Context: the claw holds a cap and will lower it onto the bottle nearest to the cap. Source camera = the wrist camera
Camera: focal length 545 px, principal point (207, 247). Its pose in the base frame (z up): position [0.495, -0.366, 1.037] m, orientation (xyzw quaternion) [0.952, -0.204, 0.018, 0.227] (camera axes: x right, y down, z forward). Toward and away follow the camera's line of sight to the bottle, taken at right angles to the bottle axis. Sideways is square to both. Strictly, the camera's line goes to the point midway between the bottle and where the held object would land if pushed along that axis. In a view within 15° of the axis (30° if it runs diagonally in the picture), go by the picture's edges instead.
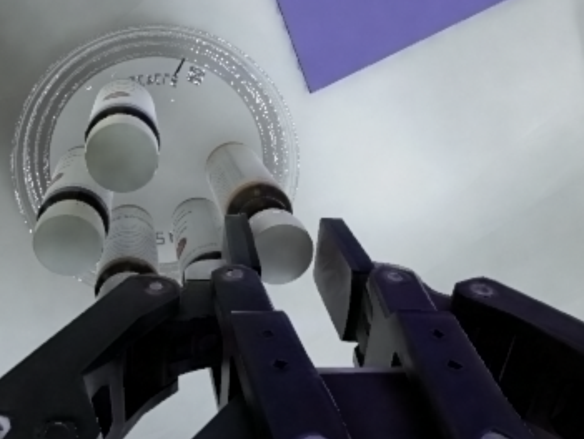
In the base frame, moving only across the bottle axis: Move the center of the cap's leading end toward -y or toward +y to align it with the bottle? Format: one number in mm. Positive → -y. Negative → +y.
-2
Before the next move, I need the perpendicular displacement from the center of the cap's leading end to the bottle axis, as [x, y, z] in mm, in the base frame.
[-0.2, 2.2, 0.0]
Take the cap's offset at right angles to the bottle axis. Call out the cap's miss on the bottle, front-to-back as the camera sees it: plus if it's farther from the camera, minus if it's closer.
+2 mm
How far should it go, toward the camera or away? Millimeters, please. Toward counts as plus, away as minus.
+2 mm
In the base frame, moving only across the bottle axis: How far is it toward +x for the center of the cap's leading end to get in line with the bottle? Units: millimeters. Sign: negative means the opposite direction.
0
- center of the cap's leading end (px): (270, 237)
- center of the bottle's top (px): (265, 227)
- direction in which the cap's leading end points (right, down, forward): [-0.12, -0.43, 0.90]
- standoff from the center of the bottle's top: 4 mm
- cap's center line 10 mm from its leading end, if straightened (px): (278, 250)
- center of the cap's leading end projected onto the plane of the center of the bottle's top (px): (268, 233)
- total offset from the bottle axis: 2 mm
